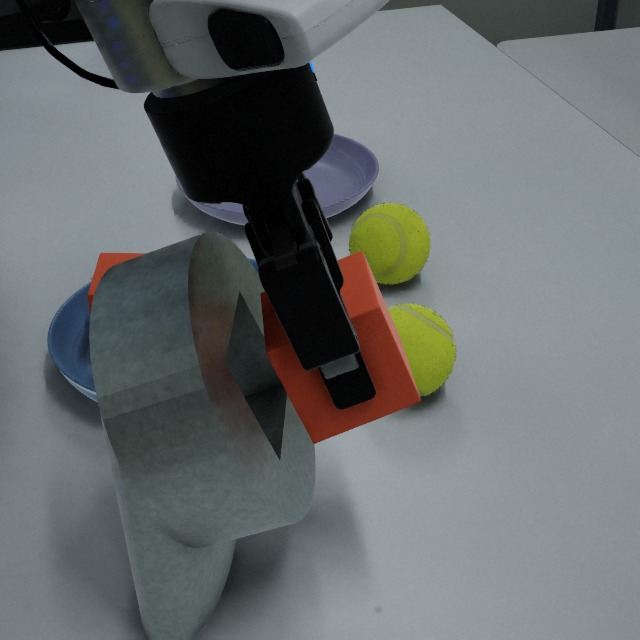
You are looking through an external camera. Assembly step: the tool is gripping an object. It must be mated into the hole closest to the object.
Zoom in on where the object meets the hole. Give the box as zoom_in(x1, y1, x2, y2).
zoom_in(170, 210, 460, 500)
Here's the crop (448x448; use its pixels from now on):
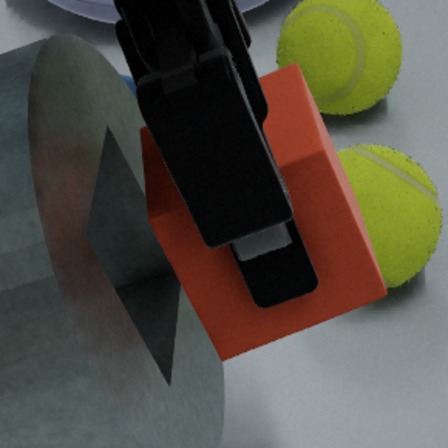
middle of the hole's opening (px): x=138, y=253
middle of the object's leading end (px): x=179, y=242
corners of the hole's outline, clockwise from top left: x=107, y=124, x=182, y=267, x=170, y=388, x=85, y=236
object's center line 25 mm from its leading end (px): x=247, y=215
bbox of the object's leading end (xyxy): [138, 127, 221, 363]
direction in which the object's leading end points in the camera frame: [-0.92, 0.37, 0.11]
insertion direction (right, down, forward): [-0.93, 0.30, 0.23]
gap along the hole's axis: 1.53 cm
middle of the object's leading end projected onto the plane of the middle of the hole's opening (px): x=137, y=255

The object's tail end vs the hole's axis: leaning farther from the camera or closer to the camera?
farther

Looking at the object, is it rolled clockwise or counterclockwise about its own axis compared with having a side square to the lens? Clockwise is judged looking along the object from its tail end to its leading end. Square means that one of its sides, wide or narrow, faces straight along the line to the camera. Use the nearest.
counterclockwise

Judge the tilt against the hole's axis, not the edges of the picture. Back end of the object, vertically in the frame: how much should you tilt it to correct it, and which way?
4°, down

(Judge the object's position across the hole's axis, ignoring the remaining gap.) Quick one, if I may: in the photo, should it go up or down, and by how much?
Up, 0.8 mm

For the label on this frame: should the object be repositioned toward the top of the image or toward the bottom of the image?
Top
